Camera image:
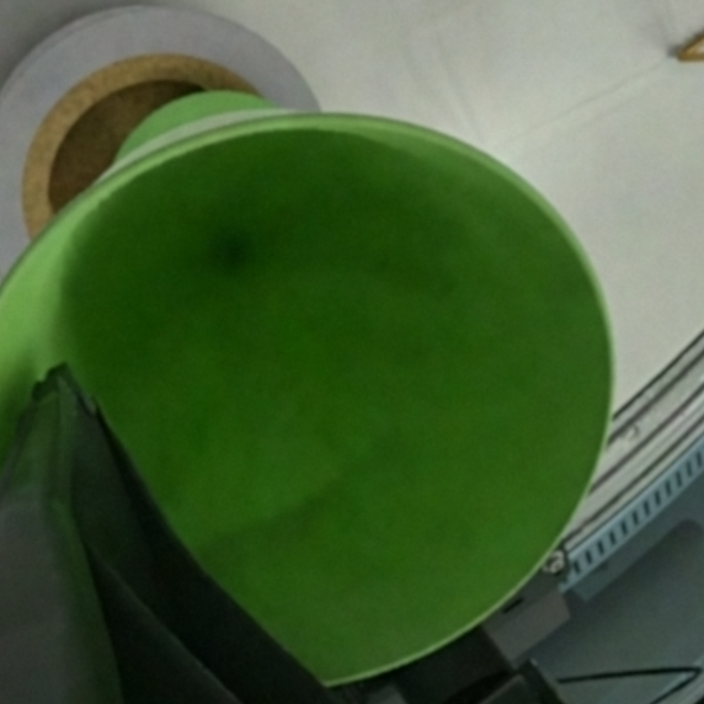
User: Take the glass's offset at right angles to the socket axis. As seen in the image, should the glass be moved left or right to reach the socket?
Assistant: Left
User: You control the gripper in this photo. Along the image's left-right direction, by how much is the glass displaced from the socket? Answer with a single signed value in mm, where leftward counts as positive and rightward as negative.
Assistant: -16.0 mm
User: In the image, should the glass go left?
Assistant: Yes
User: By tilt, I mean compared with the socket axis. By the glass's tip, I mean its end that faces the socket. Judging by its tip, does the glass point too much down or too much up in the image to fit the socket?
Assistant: down
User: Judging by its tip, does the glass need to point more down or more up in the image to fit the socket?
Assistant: up
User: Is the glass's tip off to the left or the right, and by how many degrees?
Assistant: The right, 11°
